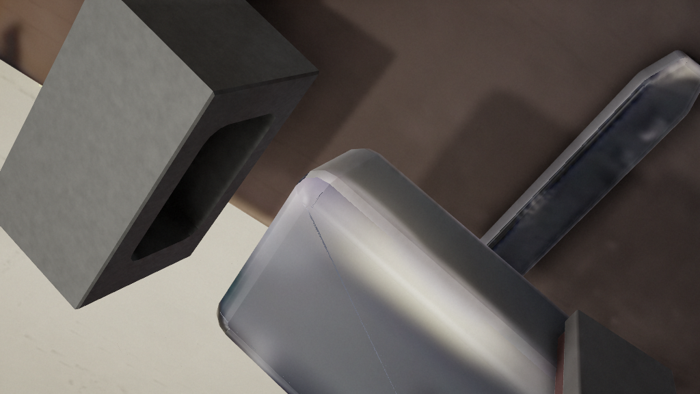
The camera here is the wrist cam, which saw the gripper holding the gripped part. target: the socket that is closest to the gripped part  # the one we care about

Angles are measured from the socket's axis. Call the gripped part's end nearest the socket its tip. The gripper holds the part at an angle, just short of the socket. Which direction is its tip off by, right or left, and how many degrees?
Left, 3.2 degrees
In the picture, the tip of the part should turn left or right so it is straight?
right
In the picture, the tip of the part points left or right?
left
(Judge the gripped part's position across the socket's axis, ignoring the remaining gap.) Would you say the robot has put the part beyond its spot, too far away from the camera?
No
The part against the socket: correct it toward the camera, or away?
away
